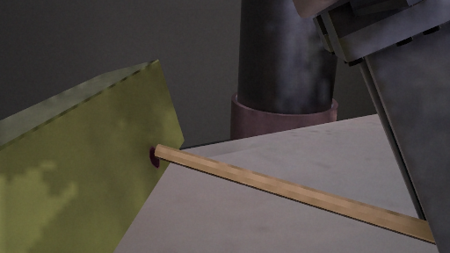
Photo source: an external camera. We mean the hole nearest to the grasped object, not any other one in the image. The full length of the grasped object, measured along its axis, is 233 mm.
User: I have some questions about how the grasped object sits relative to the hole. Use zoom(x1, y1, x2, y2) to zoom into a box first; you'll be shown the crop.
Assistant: zoom(90, 80, 210, 200)
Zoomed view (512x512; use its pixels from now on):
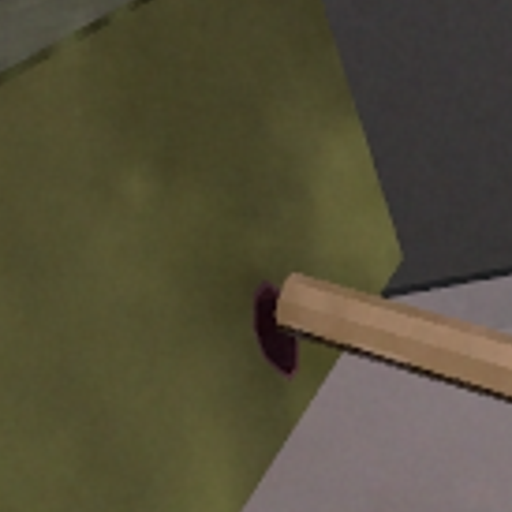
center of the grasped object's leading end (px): (282, 303)
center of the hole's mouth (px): (275, 333)
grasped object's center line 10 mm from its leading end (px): (393, 336)
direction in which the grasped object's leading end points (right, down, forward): [-0.96, -0.28, 0.09]
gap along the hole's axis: 2.4 mm
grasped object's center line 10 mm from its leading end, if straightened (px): (391, 281)
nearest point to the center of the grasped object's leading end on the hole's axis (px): (300, 328)
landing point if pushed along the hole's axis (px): (256, 308)
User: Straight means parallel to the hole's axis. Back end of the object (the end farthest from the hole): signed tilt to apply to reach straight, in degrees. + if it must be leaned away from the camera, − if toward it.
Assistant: -7.7°
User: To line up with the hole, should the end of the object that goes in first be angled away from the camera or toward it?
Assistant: away
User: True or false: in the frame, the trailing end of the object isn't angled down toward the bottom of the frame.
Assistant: False
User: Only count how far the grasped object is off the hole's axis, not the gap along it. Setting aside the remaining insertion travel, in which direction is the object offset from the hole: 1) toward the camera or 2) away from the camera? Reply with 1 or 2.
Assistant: 1
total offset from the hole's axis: 3.8 mm
